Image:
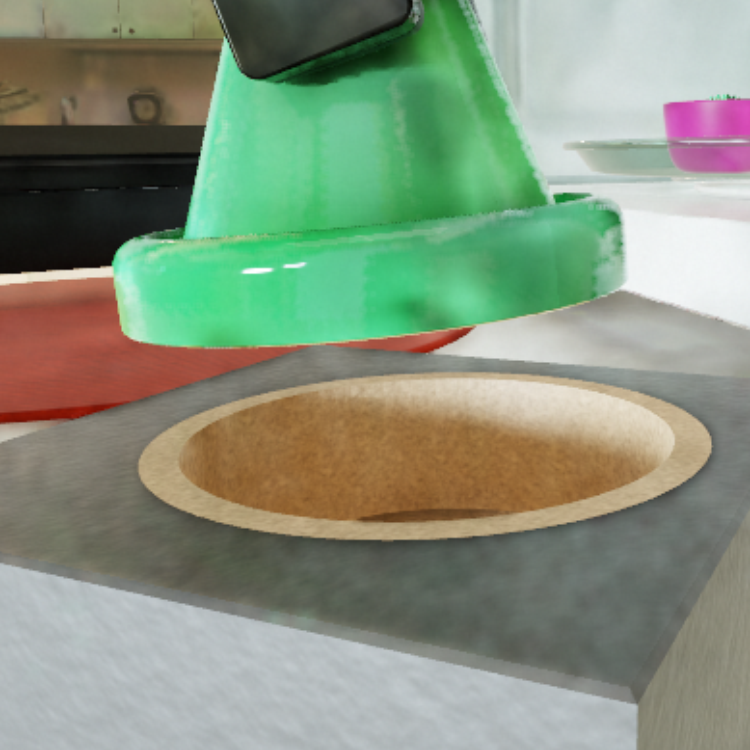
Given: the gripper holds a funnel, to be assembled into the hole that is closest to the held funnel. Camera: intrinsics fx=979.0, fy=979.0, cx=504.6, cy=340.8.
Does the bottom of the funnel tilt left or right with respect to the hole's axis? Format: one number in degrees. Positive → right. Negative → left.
4
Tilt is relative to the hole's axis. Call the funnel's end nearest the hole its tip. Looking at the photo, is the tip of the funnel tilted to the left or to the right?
To the right.
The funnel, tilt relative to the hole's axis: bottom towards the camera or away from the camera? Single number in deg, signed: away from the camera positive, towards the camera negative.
-1
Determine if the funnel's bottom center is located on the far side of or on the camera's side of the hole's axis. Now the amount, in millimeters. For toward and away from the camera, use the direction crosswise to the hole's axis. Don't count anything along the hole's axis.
camera's side, 0.3 mm
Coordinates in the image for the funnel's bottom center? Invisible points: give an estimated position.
(382, 298)
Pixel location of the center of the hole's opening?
(430, 433)
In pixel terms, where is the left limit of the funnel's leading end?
(131, 323)
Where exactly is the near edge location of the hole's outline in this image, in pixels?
(440, 521)
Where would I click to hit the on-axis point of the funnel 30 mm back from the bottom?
(358, 82)
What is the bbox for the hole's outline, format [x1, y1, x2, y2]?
[178, 379, 674, 521]
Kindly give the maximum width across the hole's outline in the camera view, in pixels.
497 px
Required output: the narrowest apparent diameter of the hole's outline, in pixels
142 px
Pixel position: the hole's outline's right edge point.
(665, 422)
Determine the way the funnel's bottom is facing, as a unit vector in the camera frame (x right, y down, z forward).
[0.09, 0.98, 0.18]
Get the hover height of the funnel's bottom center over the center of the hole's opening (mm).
20.3 mm
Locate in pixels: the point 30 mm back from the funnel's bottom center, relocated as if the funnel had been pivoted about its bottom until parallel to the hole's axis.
(373, 81)
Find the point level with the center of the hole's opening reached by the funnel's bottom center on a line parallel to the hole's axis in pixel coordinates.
(388, 435)
